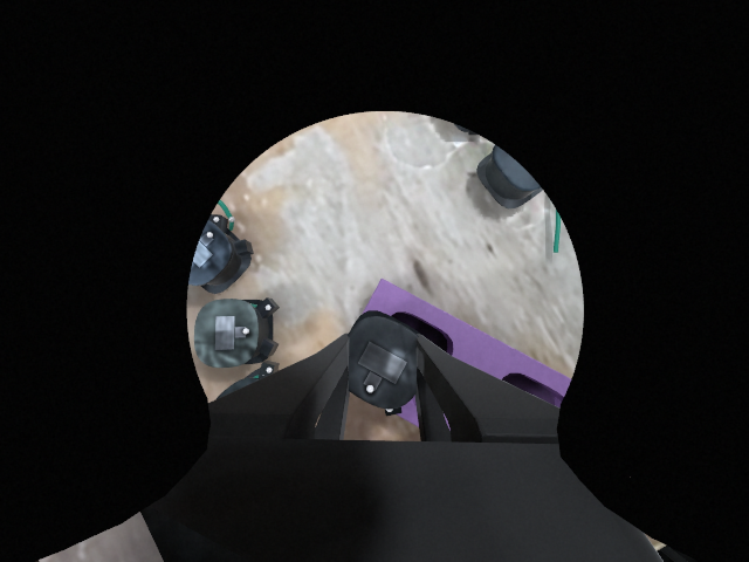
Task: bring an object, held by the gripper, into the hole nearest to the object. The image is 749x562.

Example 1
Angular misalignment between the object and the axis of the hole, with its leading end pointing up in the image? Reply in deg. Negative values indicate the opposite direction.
2.0
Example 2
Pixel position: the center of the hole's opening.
(409, 356)
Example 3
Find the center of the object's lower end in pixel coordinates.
(380, 358)
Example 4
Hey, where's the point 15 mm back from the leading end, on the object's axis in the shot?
(380, 363)
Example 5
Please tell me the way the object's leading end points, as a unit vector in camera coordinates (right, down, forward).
[0.03, 0.10, 1.00]
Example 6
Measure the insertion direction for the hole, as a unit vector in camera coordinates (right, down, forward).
[0.03, 0.13, 0.99]
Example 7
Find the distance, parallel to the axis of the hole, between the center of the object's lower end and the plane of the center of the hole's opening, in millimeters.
Unclear when looking along the axis: probably 4 to 20 mm. A look from the side would settle it.
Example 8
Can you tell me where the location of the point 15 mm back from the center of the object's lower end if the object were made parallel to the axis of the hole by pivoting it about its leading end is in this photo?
(380, 362)
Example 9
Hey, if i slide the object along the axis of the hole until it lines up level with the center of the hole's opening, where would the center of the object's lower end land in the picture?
(380, 355)
